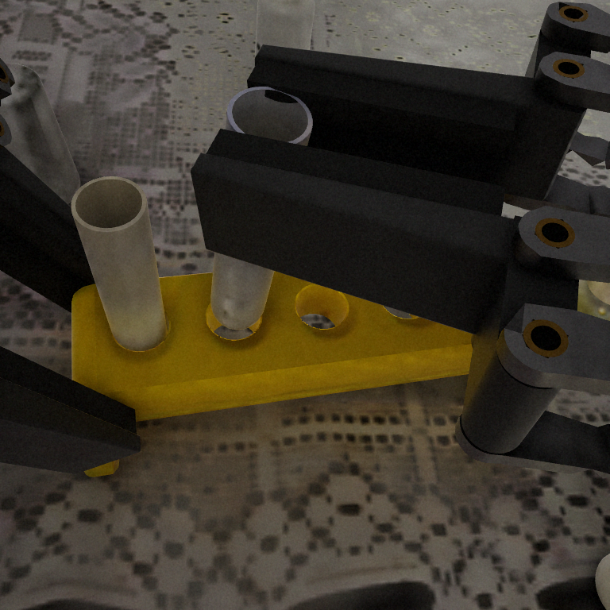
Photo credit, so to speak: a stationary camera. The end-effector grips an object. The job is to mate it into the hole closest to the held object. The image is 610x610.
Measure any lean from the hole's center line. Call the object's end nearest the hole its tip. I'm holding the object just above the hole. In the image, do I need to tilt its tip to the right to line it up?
Yes
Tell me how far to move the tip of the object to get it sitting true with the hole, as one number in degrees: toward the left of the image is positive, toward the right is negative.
-4°
